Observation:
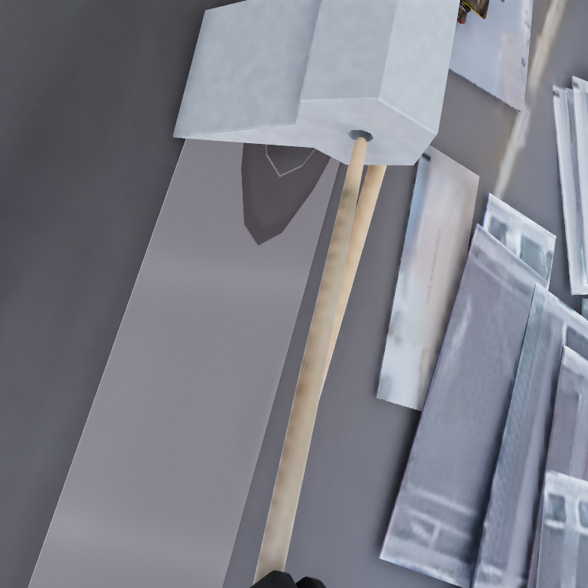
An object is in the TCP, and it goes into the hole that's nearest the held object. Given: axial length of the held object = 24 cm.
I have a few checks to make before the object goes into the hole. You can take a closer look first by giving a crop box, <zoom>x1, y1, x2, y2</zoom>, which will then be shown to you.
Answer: <zoom>300, 90, 440, 230</zoom>
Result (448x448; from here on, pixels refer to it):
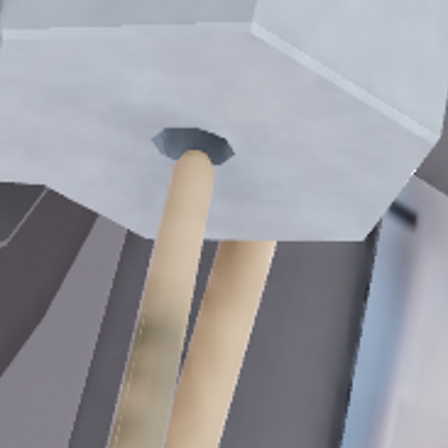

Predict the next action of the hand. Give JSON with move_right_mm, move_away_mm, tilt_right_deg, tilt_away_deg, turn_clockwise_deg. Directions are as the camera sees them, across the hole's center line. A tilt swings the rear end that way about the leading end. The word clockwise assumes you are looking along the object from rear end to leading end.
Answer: {"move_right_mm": -0.4, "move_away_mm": 2.4, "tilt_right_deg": 1, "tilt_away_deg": 8, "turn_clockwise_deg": 0}
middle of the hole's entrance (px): (193, 146)
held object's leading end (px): (196, 157)
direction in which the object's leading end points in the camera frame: [0.21, -0.91, 0.35]
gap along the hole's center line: 2.0 mm
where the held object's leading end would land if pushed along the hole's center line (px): (201, 133)
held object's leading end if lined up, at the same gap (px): (188, 171)
